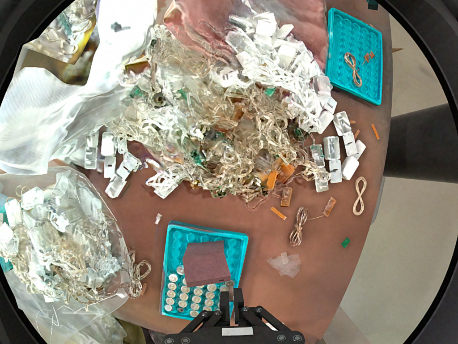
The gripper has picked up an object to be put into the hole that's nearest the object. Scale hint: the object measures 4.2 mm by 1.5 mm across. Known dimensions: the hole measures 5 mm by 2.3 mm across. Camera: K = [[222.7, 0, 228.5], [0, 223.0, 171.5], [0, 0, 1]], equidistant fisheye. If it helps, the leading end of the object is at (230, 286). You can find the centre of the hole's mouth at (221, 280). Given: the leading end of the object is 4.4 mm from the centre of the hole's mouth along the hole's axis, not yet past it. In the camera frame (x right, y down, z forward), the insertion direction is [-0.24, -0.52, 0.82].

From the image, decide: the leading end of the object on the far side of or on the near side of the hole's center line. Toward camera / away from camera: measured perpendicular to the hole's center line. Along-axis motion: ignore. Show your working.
Leading end at (230, 286), hole at (221, 280)
Gap along the axis ≈ 4.4 mm
Pushed straight in, it lands at (229, 282)
Its miss has a component of 4.0 px to the far side
Scale that way ≈ 0.5 px/mm
Offset = 4.0 / 0.5 = 8.0 mm
Answer: Far side

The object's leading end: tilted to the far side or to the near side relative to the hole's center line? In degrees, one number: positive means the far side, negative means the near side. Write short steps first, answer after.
If it were straight, the object would be seen about 63° from end-on
It's seen about 38° from end-on
Its back end leans 63 - 38 = 25° to the near side, so its leading end points to the far side
Answer: 25

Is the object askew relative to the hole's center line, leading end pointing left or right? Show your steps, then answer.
Leading end at (230, 286)
20 mm back along its center line: (231, 300)
If it were straight, that would be at (236, 304)
The difference has a component of 3.5 px left
At about 1.15 px/mm, that's 3.5 / 1.15 = 3.0 mm
Its back end leans asin(3.0 / 20) = 9° that way, so its leading end points right
Answer: Right

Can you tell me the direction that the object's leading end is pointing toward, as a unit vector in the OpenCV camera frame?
[-0.02, -0.16, 0.99]

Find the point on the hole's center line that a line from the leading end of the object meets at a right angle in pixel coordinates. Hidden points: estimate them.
(222, 284)
